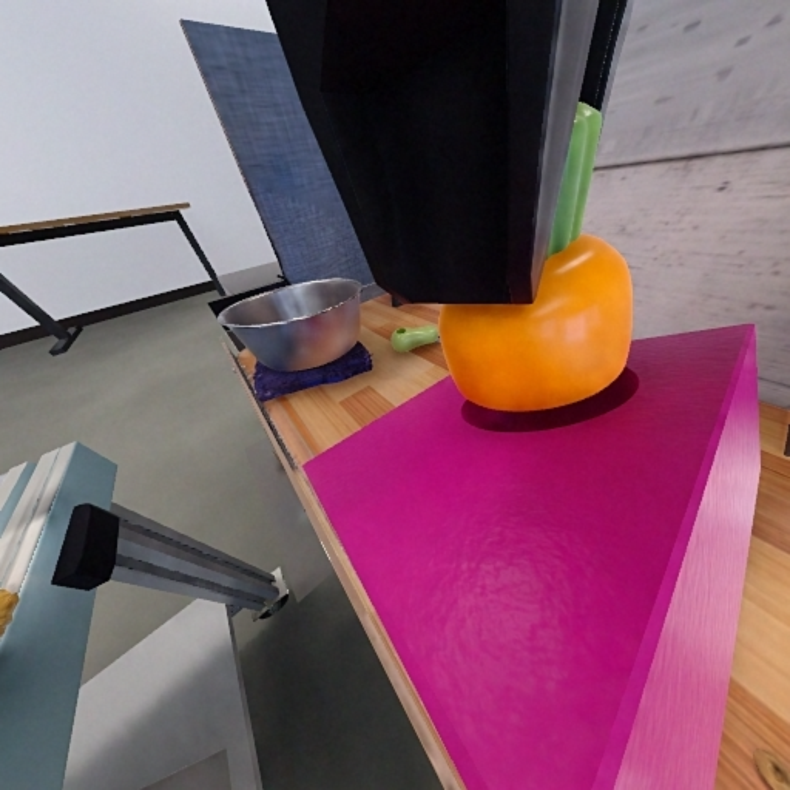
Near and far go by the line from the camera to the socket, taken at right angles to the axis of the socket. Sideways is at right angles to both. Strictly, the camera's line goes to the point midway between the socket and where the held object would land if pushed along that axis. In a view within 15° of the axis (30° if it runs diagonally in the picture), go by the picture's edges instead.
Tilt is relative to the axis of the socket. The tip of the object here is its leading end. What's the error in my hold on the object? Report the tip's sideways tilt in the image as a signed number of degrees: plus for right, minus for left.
-3.5°
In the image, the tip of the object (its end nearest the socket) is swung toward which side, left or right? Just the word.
left
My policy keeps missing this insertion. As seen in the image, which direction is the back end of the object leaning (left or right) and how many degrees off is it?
Right, 3.5 degrees
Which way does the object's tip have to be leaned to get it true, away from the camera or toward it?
Toward
